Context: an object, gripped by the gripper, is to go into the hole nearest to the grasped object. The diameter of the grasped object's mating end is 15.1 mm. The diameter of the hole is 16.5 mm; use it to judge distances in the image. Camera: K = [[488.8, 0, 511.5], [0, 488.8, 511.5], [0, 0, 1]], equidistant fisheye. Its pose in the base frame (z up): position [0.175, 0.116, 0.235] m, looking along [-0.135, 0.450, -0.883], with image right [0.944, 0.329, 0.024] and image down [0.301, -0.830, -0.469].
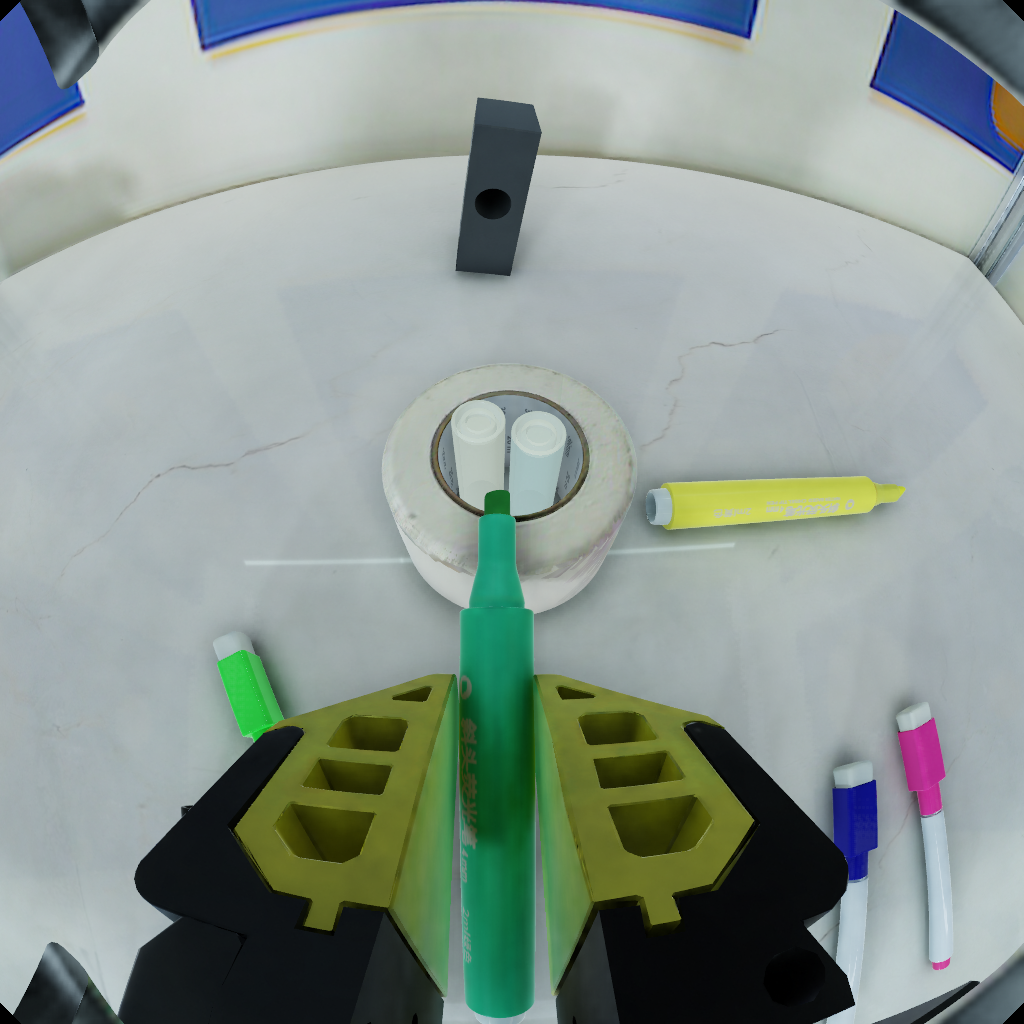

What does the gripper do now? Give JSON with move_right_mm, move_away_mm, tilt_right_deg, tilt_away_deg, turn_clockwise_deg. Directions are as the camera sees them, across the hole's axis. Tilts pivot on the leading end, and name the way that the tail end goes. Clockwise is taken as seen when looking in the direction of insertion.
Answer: {"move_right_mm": 0.1, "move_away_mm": 11.1, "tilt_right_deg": 2, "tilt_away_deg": -10, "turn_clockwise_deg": 0}
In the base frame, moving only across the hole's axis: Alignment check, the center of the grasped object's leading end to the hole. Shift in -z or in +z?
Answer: -z
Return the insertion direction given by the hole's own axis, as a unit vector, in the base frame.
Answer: [-0.36, 0.93, 0.00]
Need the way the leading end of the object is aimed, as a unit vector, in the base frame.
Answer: [-0.33, 0.93, 0.18]
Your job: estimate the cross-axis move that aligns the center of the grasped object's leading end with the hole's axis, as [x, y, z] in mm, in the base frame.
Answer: [0.2, 0.1, -11.1]
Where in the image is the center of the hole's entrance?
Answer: (493, 204)
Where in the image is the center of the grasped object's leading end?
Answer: (497, 490)
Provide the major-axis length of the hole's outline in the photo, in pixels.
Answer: 36 px
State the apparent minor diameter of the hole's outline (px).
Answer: 31 px
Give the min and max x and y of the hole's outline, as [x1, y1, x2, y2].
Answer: [474, 188, 511, 219]
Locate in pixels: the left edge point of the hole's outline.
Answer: (474, 204)
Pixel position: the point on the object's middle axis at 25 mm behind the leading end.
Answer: (497, 605)
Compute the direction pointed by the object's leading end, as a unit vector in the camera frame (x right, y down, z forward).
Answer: [0.00, -0.95, 0.30]
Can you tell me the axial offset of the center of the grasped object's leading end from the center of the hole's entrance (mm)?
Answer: 157.1 mm
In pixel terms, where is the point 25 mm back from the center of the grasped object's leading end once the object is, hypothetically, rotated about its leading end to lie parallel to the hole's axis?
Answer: (500, 600)
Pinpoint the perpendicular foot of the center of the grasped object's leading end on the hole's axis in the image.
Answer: (498, 513)
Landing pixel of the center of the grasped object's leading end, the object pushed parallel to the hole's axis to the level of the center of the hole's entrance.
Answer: (492, 183)
